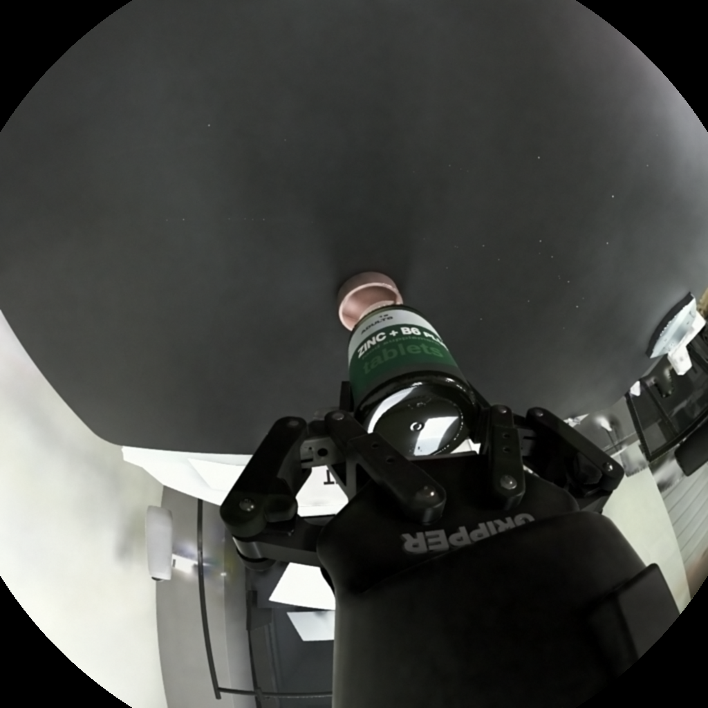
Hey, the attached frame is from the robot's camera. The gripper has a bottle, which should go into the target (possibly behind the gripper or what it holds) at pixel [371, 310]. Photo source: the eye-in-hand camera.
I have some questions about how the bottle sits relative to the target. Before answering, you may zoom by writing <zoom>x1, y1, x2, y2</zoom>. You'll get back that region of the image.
<zoom>260, 230, 550, 520</zoom>
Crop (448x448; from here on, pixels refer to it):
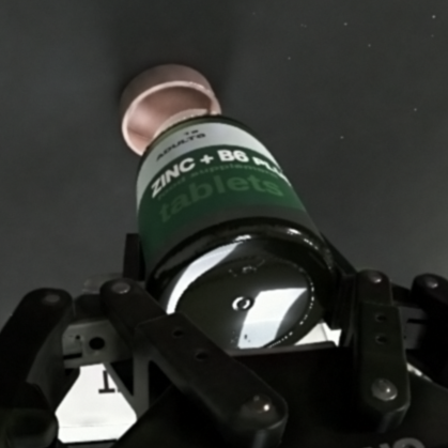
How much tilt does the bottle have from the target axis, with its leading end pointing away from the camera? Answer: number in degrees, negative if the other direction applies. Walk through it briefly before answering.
If it were straight, the bottle would be seen about 44° from end-on
It's seen about 27° from end-on
Its rear end leans 44 - 27 = 17° toward the camera, so its leading end points away from the camera
Answer: 17
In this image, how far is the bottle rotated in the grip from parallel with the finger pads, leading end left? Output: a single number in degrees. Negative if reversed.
1
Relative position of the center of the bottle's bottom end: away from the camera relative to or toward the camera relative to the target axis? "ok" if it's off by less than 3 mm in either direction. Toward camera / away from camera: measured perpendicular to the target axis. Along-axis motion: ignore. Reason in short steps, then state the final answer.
Leading end at (196, 151), target at (172, 123)
Gap along the axis ≈ 15.0 mm
Pushed straight in, it lands at (190, 133)
Its miss has a component of 14.5 px away from the camera
Scale that way ≈ 1.41 px/mm
Offset = 14.5 / 1.41 = 10.3 mm
Answer: Away
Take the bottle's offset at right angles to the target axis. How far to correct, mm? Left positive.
7.5 mm
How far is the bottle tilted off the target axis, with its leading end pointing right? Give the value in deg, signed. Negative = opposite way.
0
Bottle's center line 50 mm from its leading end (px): (212, 203)
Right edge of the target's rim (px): (217, 110)
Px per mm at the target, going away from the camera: 1.5
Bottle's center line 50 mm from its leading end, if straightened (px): (219, 226)
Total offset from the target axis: 12.7 mm
